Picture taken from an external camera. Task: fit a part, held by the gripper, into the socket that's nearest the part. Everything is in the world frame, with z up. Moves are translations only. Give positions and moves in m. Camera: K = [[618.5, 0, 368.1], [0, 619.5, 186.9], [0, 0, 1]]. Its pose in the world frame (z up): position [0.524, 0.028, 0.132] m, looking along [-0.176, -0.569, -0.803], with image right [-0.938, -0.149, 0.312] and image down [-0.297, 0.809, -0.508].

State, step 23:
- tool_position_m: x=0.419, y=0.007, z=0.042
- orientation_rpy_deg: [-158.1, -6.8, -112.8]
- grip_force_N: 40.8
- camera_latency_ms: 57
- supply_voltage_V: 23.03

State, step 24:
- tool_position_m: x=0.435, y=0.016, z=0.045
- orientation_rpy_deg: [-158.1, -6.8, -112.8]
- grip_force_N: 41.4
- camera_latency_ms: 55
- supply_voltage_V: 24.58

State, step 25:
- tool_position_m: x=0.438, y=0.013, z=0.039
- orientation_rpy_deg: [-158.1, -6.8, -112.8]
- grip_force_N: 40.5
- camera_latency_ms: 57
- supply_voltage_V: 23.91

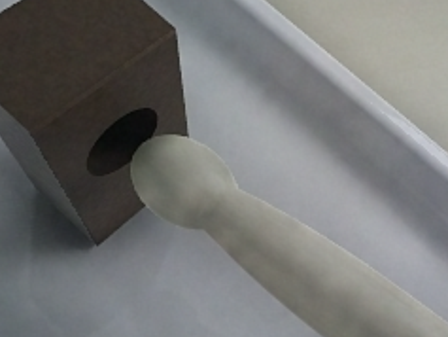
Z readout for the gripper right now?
0.039 m
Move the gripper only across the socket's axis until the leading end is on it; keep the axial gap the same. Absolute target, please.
x=0.438, y=0.013, z=0.037
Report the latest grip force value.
40.5 N
